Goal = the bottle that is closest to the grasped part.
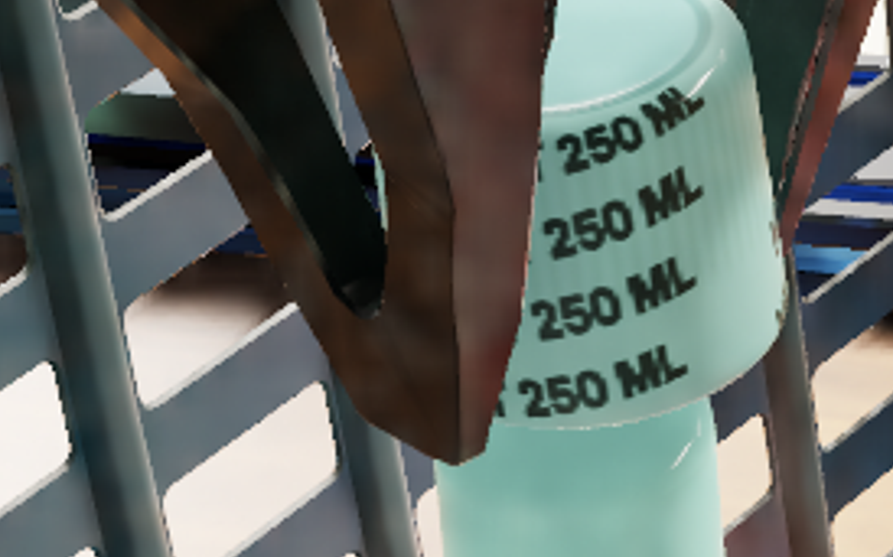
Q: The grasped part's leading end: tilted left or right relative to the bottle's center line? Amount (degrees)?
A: 3° right
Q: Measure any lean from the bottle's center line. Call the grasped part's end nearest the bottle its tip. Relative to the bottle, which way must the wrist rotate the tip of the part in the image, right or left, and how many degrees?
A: Left, 3 degrees
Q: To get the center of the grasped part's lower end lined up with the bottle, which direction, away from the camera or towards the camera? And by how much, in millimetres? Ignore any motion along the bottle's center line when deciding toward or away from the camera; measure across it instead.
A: 4.1 mm towards
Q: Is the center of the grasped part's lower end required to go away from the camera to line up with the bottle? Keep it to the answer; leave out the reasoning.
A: No
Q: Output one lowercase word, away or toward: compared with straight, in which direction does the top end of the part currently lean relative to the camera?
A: away
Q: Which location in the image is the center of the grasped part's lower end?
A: (595, 333)
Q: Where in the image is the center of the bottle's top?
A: (571, 416)
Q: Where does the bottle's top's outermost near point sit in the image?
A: (578, 498)
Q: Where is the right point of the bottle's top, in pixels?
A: (712, 405)
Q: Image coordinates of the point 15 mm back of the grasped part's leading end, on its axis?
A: (573, 182)
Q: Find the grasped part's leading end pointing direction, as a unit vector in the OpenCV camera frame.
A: [0.14, 0.85, 0.51]
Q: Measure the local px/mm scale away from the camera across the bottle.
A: 6.6
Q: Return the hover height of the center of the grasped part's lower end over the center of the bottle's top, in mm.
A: 5.6
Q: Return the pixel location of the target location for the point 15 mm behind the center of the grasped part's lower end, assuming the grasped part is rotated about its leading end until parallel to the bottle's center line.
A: (583, 184)
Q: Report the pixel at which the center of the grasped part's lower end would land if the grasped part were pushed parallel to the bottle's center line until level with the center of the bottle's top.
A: (599, 387)
